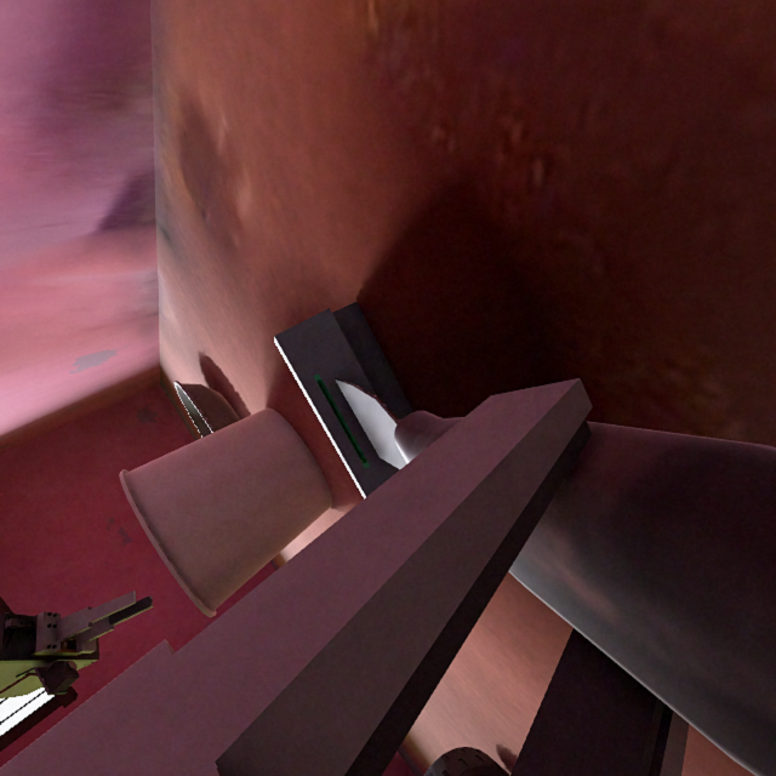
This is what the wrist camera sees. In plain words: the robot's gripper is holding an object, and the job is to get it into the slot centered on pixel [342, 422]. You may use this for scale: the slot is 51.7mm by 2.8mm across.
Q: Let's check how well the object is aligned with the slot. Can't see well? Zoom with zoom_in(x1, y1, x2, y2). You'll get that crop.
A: zoom_in(290, 340, 460, 510)
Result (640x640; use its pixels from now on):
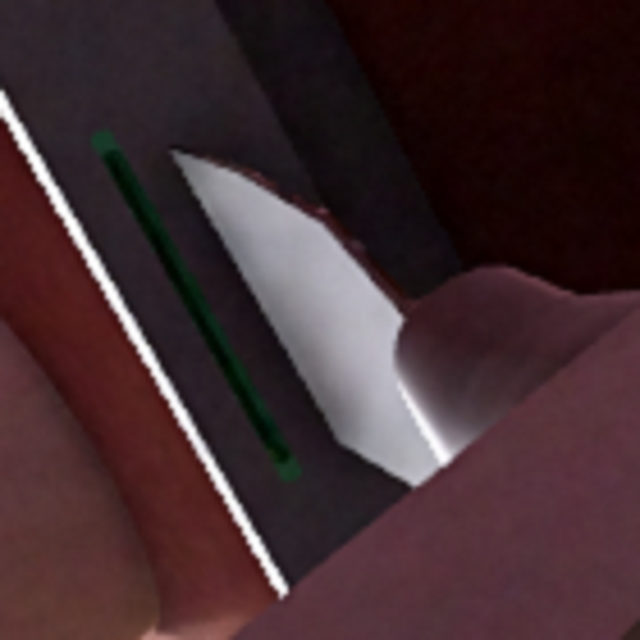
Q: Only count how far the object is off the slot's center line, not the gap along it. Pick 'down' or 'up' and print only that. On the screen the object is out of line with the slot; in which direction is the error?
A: up
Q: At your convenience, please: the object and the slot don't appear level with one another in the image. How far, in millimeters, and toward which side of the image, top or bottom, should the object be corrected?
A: Toward the bottom, 1.7 mm
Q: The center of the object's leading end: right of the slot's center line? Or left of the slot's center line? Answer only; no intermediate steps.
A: Right
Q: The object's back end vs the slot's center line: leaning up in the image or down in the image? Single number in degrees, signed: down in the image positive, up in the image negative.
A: -0.4
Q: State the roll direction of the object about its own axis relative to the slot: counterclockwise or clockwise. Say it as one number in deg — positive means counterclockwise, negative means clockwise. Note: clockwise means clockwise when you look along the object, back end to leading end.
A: 0.8
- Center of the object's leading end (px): (259, 296)
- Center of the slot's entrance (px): (198, 309)
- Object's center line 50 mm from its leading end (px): (356, 342)
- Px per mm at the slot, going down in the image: 7.0
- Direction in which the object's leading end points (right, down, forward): [-0.28, -0.02, 0.96]
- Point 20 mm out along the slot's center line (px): (225, 327)
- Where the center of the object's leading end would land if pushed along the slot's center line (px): (257, 295)
